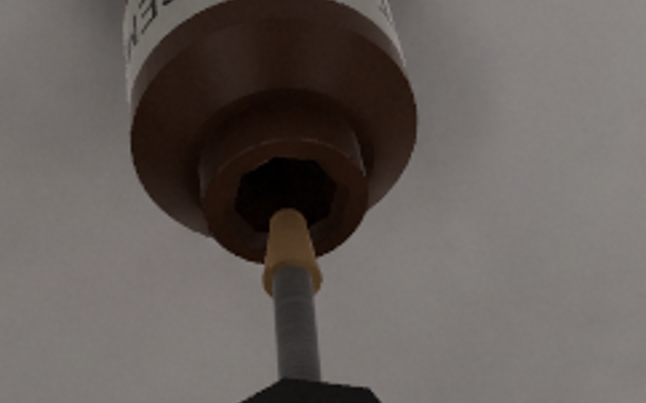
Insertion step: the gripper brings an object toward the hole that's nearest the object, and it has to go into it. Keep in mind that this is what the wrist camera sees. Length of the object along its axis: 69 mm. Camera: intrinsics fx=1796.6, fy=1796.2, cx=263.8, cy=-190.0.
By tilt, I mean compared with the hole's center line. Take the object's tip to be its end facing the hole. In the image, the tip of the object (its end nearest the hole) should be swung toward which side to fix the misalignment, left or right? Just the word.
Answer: left
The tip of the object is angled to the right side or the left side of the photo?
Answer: It is angled to the right side.
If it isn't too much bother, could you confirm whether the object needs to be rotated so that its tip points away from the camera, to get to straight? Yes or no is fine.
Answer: No
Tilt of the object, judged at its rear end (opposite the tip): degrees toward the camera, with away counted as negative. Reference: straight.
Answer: 6°
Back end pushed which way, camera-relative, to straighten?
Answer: Away from the camera.
